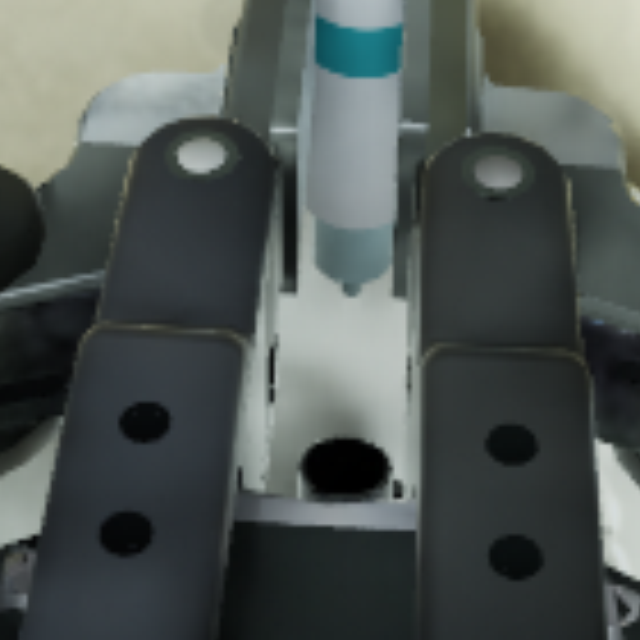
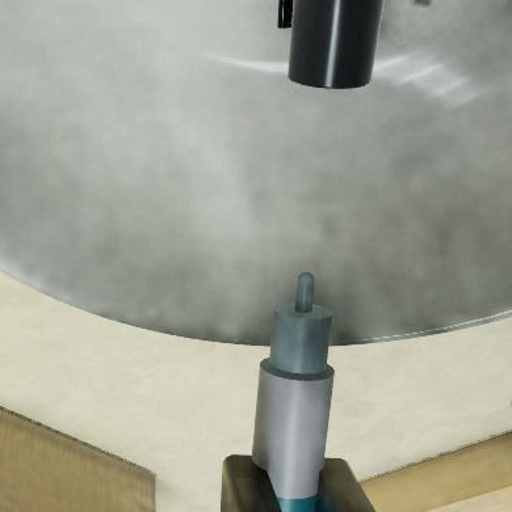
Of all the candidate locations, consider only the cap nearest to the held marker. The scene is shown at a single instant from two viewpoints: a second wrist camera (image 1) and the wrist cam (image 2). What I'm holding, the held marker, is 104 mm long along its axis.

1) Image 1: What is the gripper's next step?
Swing the held marker's back end 10 degrees further from the camera, pivoting on its leading end. Shift the held marker 3.0 mm further from the camera. Then push it straight in.
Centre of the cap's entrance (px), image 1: (345, 466)
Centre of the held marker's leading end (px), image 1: (351, 293)
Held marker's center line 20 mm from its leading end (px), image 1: (356, 168)
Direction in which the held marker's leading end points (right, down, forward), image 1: [-0.06, 0.68, 0.73]
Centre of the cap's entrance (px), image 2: (328, 79)
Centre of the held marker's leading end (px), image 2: (306, 271)
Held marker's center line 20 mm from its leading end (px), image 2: (295, 386)
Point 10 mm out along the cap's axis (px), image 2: (321, 144)
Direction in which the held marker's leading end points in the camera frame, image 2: [0.03, -0.96, -0.29]
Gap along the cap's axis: 30.2 mm
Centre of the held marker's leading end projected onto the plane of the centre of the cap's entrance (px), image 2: (329, 84)
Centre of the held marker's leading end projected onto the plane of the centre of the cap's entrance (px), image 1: (348, 482)
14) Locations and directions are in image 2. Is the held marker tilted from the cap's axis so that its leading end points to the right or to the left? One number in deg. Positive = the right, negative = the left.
-1
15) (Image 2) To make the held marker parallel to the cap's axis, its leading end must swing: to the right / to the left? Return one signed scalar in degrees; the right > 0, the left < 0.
1
